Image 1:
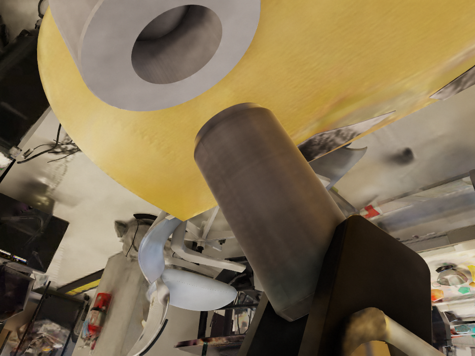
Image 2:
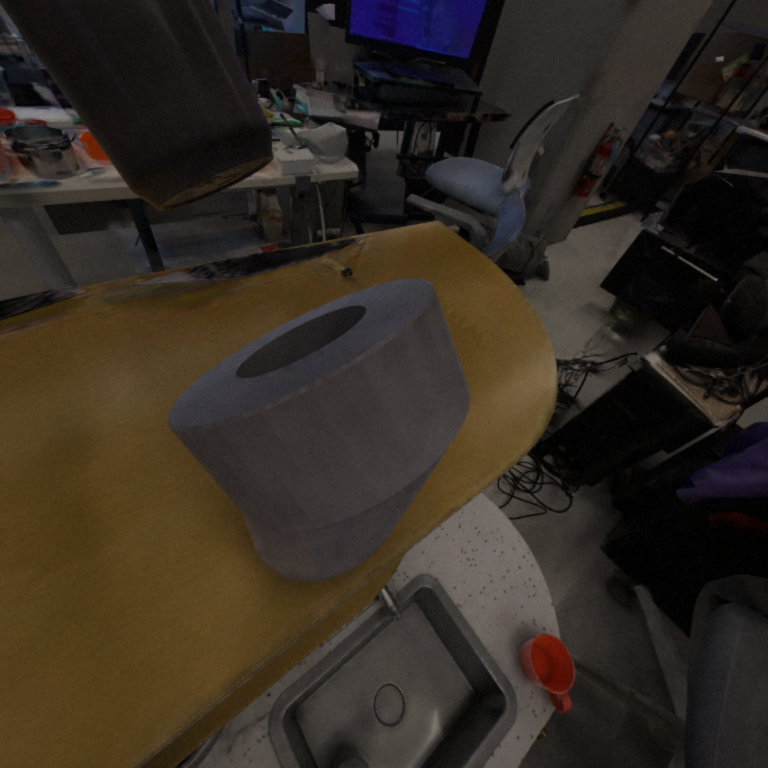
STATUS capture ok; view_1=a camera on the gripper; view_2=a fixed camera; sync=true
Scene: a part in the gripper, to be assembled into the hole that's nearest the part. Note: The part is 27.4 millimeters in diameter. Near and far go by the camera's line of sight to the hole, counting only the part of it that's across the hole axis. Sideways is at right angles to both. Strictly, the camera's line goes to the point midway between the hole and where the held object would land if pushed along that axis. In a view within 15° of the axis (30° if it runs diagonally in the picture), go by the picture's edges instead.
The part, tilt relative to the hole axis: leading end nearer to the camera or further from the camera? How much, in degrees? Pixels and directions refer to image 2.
Further, 5°

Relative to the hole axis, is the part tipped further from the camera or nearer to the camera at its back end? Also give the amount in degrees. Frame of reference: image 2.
Nearer, 5°

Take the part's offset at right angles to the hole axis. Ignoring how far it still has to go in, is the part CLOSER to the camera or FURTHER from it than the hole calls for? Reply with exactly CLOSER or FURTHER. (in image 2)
FURTHER

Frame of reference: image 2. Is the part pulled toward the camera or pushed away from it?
pushed

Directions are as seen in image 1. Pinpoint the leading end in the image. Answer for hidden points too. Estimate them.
[229, 130]

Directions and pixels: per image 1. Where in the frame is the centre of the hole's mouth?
[178, 48]

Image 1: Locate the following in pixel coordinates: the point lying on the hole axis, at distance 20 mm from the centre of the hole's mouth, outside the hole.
[207, 95]

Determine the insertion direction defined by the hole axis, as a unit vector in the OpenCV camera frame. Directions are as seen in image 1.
[-0.49, -0.83, 0.28]

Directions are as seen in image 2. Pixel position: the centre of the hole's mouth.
[301, 338]

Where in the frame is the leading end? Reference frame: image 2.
[217, 184]

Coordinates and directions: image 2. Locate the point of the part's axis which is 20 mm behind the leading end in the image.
[141, 52]

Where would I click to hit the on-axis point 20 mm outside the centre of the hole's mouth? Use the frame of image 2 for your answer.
[252, 251]

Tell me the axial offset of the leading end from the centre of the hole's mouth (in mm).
32.8 mm

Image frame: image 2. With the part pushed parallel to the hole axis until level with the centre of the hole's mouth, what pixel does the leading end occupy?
[302, 335]

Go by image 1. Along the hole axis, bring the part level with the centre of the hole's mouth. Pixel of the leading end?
[181, 52]

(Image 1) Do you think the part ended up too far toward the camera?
No
